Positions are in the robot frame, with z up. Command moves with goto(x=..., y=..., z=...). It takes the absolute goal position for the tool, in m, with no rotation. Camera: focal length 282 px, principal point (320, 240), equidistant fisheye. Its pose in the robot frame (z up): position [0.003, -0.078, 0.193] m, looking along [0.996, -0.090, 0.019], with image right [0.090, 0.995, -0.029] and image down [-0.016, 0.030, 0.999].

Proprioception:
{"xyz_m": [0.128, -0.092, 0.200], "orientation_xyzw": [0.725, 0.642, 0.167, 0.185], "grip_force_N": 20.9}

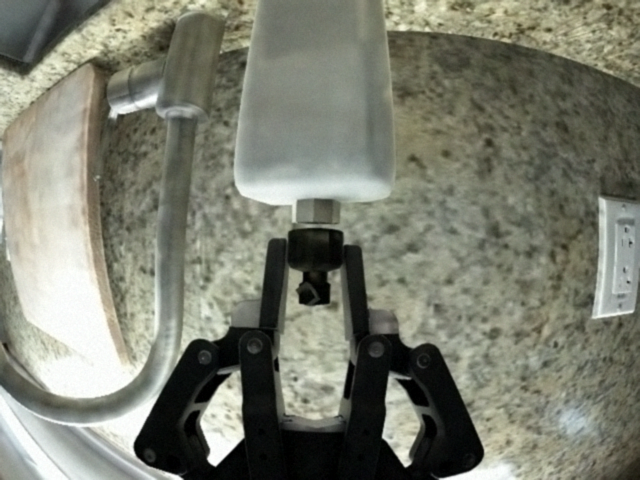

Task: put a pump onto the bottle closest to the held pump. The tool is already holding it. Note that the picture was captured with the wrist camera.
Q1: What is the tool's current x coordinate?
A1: 0.128
